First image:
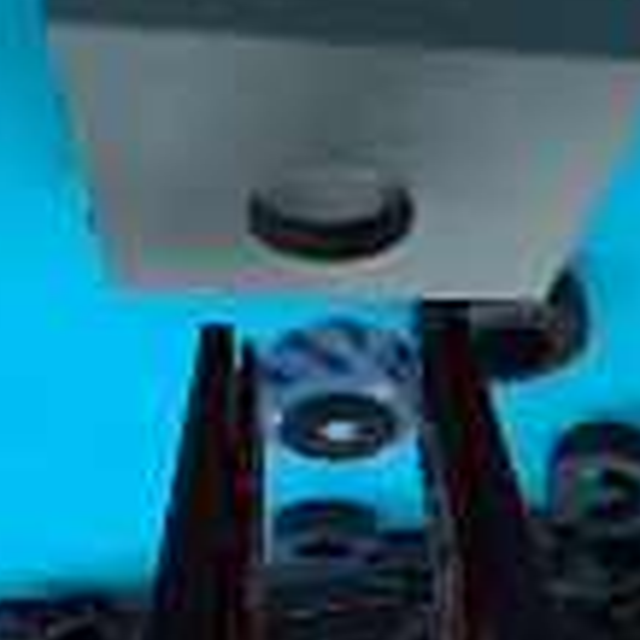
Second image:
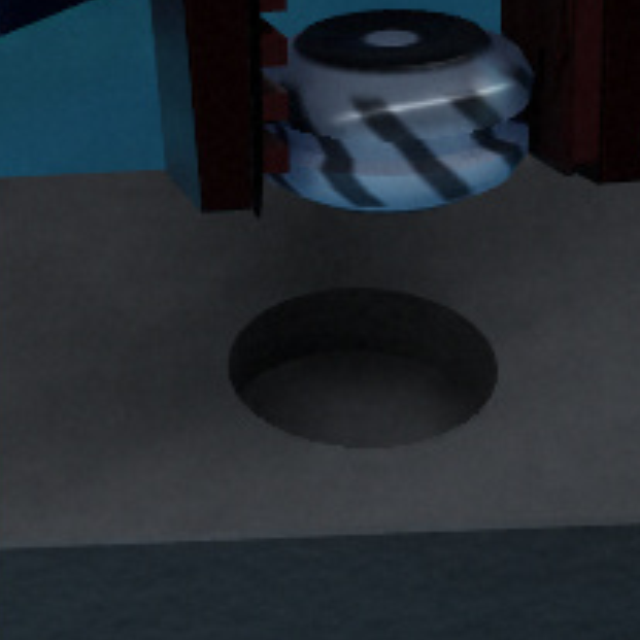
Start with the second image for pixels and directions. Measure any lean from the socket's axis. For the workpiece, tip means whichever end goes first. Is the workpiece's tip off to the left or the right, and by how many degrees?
The right, 2.1°
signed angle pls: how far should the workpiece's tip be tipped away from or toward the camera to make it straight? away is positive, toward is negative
+11.7°
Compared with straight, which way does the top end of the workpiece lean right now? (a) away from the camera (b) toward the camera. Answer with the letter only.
a
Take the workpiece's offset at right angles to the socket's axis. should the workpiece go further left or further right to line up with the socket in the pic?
further left
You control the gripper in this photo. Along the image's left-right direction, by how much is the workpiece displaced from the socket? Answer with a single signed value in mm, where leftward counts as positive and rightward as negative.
-0.8 mm
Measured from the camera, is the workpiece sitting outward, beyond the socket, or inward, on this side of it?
Inward
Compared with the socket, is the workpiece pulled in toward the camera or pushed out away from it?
Pulled in
